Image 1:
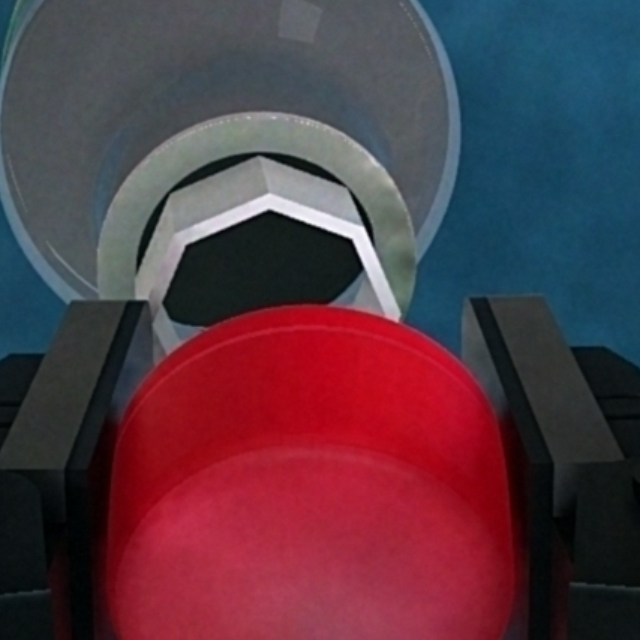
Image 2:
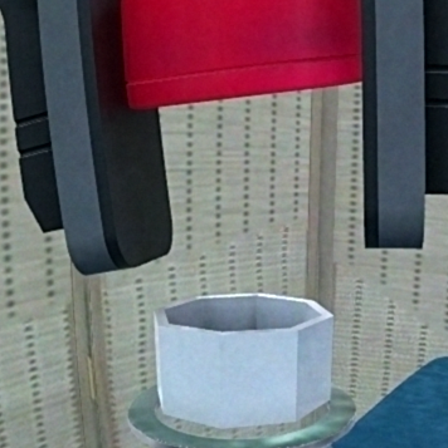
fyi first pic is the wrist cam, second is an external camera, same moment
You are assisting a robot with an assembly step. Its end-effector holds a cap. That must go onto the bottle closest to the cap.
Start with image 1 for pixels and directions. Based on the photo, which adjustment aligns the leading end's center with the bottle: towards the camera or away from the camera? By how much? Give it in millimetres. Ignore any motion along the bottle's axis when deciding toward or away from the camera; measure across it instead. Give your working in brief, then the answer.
Image 1: leading end at [308, 468], bottle at [269, 319]
Image 2: leading end at [248, 88], bottle at [241, 311]
Let g be the gap along the axis, d the offset away from image 1's camera, and s the offset to the right in image 1
s ≈ 0.4 mm
In image 1 it looks 12.0 mm out along the axis: 0.39 g + 0.92 d = 12.0
In image 2 it looks 29.6 mm out along the axis: 0.97 g - 0.23 d = 29.6
Solving: g = 30.5 mm, d = 0.1 mm
=> 0.1 mm towards
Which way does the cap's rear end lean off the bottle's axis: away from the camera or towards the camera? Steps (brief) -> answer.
Leading end at [308, 468]
10 mm back along its center line: [310, 553]
If it were straight, that would be at [323, 531]
The difference has a component of 19.9 px away from the camera
At about 12.21 px/mm, that's 19.9 / 12.21 = 1.6 mm
Its rear end leans asin(1.6 / 10) = 9° that way, so its leading end points towards the camera
=> away
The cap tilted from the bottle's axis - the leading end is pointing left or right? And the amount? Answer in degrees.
8° right
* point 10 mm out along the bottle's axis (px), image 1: [279, 361]
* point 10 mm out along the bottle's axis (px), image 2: [241, 239]
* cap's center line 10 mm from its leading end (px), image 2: [241, 15]
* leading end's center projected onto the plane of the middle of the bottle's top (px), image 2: [244, 311]
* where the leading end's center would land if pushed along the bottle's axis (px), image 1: [274, 320]
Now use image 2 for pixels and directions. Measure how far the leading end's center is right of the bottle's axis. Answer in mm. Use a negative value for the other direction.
0.4
